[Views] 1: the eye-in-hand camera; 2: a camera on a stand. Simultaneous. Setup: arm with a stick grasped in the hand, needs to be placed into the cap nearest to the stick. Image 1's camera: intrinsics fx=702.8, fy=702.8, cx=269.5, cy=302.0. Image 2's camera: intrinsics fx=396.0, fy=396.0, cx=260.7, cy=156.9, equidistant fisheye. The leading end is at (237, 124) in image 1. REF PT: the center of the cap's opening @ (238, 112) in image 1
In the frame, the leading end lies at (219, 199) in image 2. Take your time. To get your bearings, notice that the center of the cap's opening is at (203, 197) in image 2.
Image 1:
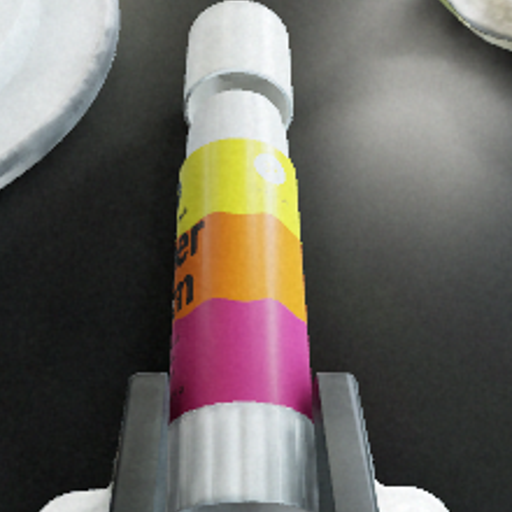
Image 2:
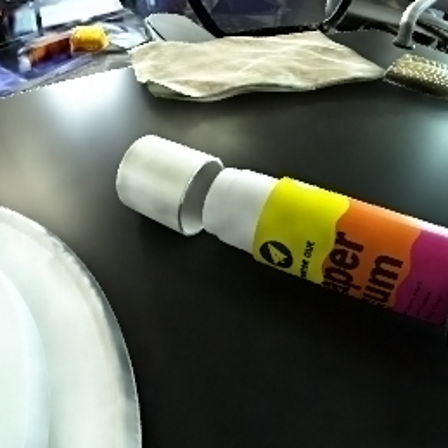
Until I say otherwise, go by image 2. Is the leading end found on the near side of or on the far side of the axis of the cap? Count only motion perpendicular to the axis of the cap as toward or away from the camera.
Near side

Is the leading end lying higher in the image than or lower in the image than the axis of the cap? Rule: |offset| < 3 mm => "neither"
neither
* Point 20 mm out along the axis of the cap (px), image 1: (237, 166)
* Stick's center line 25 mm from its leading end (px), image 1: (238, 194)
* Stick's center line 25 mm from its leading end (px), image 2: (284, 223)
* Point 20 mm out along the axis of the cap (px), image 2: (252, 217)
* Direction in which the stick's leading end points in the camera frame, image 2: [-0.90, -0.28, 0.34]
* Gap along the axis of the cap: 7.1 mm
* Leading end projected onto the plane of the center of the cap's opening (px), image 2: (202, 192)
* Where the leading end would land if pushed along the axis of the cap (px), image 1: (237, 106)

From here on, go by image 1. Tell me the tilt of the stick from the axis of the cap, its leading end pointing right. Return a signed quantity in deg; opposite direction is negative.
-1

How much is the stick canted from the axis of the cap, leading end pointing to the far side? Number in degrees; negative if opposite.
1

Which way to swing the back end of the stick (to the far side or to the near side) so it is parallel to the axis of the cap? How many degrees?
1° to the far side
